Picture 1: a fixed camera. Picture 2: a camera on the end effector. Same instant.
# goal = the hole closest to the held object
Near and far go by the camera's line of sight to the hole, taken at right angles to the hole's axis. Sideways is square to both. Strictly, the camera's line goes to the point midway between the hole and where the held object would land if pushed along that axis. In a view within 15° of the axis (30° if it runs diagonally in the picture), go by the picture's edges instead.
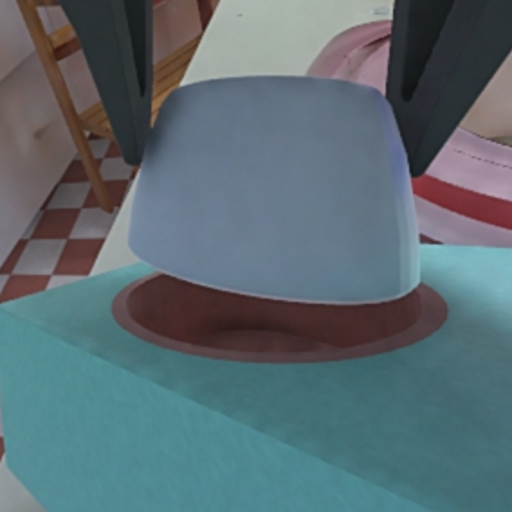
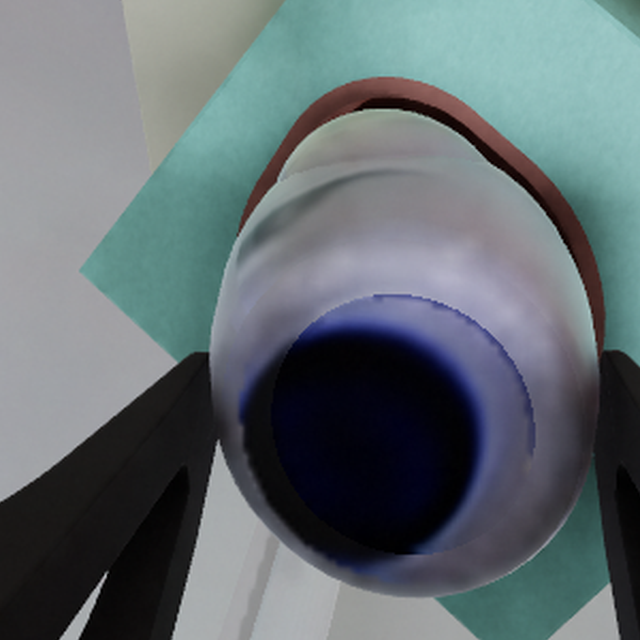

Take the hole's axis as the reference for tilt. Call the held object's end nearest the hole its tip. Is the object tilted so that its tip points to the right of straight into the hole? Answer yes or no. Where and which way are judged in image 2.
no
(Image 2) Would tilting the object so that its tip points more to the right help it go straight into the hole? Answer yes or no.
yes
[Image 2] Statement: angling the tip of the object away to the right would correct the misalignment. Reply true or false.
true
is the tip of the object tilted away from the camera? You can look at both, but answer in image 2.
yes
